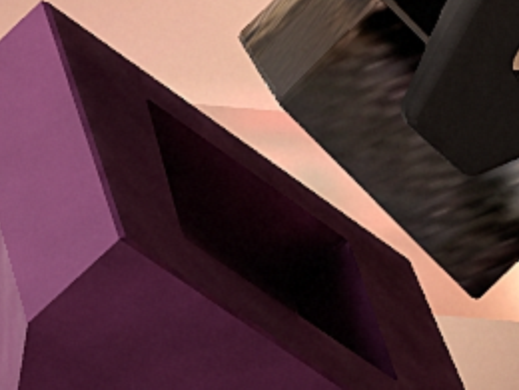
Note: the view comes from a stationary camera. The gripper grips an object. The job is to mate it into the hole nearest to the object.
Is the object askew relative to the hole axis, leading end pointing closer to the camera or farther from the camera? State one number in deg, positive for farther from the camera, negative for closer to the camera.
-11
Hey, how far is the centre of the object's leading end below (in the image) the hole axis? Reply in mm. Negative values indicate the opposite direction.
0
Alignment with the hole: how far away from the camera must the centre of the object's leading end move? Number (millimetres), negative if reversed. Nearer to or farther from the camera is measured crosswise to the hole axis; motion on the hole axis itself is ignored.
1
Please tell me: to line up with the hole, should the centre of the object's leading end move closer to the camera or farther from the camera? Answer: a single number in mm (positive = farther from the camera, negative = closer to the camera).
1
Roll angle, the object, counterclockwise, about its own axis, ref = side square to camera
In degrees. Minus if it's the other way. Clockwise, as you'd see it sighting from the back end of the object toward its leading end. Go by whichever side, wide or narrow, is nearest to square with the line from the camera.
27
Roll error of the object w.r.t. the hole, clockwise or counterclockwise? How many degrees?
11° clockwise
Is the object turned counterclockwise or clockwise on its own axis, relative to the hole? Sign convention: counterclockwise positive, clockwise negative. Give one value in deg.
-11
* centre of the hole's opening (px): [270, 239]
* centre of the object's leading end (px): [352, 167]
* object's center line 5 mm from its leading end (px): [378, 143]
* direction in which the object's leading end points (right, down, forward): [-0.72, 0.69, 0.08]
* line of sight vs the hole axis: 72°
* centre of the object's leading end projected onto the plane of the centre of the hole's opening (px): [270, 241]
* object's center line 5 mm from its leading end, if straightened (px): [377, 144]
